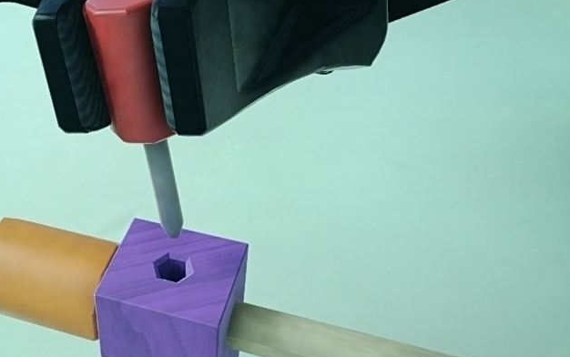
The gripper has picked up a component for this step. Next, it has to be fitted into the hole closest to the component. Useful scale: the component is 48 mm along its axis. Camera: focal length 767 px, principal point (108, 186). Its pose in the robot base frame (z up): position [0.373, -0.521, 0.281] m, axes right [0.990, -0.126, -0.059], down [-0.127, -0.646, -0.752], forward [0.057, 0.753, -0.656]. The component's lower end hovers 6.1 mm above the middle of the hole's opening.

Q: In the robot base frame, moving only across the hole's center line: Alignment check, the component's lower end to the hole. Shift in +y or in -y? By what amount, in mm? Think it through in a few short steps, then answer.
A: Move right ≈ -0.3 mm, along [0.98, -0.19, 0.00]
Move away from the camera ≈ -2.5 mm, along [0.19, 0.98, 0.00]
y: -0.3 × -0.19 + -2.5 × 0.98 = -2.4 mm
So: -y, 2.4 mm

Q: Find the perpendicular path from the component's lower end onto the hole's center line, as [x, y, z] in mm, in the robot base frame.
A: [-0.8, -2.4, 0.0]

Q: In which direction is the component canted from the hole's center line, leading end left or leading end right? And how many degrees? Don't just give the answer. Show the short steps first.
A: Leading end at (174, 235)
30 mm back along its center line: (145, 95)
If it were straight, that would be at (174, 104)
The difference has a component of 29.4 px left
At about 6.09 px/mm, that's 29.4 / 6.09 = 4.8 mm
Its upper end leans asin(4.8 / 30) = 9° that way, so its leading end points right
So: right, 9°

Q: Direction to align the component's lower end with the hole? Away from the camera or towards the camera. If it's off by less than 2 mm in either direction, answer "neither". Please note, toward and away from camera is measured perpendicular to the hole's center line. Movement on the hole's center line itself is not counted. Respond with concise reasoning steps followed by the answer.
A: Leading end at (174, 235), hole at (173, 267)
Gap along the axis ≈ 6.1 mm
Pushed straight in, it lands at (174, 258)
Its miss has a component of 9.6 px away from the camera
Scale that way ≈ 3.82 px/mm
Offset = 9.6 / 3.82 = 2.5 mm
So: towards

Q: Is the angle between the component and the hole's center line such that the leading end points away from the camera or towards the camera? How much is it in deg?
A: towards, 7°

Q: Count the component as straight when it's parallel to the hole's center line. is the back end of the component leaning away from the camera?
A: yes

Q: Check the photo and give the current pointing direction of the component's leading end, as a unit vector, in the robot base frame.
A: [0.14, -0.15, -0.98]

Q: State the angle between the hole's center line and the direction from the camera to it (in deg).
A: 43°

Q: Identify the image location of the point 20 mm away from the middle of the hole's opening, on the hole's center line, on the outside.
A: (172, 189)
